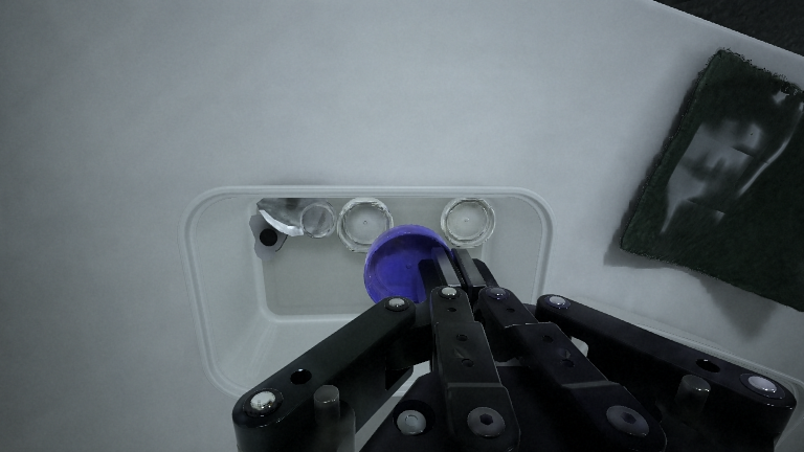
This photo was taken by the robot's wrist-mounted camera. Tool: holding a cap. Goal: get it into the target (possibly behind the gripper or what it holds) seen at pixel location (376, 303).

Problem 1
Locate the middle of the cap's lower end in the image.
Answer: (408, 264)

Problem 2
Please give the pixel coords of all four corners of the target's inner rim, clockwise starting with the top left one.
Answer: (175, 193), (559, 193), (526, 386), (214, 401)

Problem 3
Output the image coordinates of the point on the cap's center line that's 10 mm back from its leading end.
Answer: (410, 274)

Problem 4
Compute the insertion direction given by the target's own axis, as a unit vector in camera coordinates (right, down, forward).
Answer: [-0.09, -0.34, 0.94]

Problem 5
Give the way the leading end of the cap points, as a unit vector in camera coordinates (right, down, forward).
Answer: [-0.07, -0.33, 0.94]

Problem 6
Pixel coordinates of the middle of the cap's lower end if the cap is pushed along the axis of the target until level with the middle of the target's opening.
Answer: (407, 259)

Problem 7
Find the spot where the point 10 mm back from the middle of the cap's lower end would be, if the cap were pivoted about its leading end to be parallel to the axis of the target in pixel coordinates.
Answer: (411, 275)

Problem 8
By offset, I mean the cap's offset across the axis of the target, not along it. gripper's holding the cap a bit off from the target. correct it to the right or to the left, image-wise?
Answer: to the left

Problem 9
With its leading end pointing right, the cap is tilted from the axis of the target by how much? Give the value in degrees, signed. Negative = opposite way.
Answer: 1.1

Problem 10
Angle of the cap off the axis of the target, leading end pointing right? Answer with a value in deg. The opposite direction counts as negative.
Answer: 1.1

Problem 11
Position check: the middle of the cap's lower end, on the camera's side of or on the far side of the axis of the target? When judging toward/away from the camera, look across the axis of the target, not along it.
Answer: camera's side

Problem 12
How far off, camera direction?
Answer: 21 mm too close to the camera.
